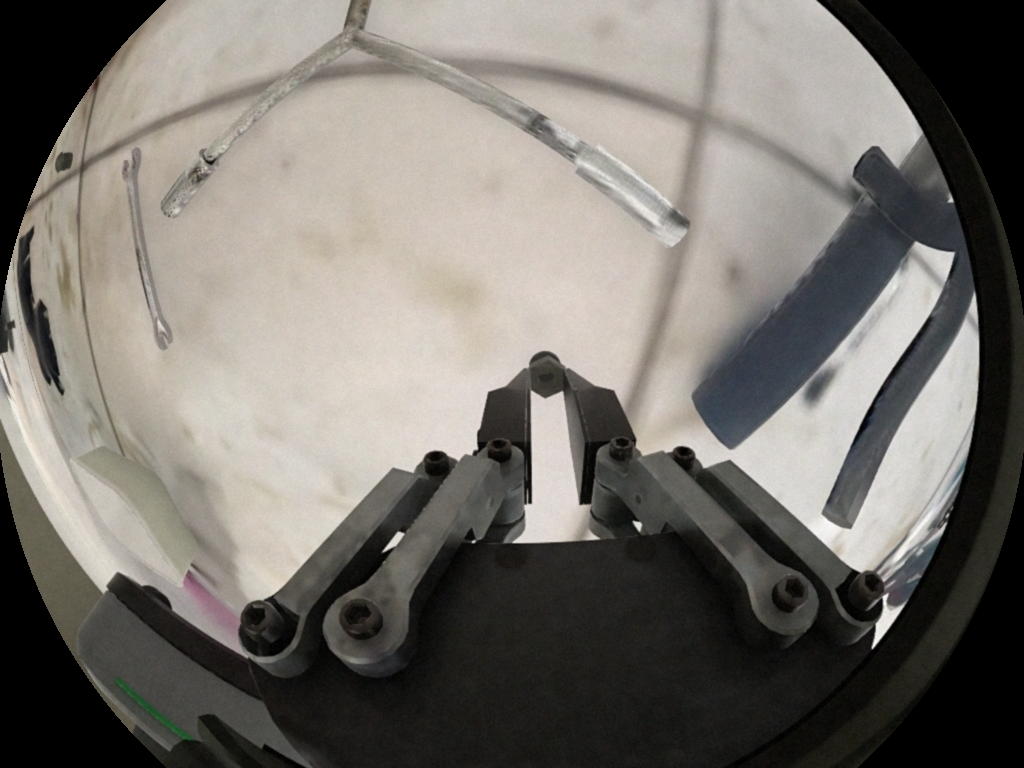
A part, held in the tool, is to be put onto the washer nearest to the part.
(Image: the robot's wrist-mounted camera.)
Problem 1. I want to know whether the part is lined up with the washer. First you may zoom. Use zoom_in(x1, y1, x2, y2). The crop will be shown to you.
zoom_in(520, 340, 620, 440)
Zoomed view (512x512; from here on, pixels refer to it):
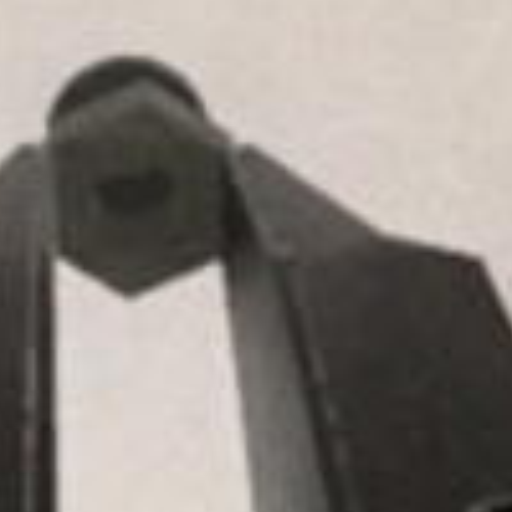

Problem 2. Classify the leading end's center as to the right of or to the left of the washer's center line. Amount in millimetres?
0 mm

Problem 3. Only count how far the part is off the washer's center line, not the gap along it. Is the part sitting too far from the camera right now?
Yes

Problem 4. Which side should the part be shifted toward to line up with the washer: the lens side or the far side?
the lens side

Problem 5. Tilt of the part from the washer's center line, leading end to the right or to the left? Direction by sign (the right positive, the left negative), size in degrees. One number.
-0.4

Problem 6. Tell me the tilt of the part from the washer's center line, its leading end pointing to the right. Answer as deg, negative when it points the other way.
-0.4

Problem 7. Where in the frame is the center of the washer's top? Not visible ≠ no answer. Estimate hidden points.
(128, 146)

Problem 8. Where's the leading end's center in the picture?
(134, 173)

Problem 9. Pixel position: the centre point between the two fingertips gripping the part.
(134, 172)

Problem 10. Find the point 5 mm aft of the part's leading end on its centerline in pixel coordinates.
(137, 200)

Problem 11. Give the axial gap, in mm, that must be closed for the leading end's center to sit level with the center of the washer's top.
2 mm

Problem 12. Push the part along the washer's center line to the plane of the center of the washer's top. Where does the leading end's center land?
(133, 164)

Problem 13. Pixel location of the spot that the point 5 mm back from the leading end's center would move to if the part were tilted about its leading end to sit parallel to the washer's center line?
(137, 198)

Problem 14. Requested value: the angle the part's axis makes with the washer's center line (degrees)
1.6°
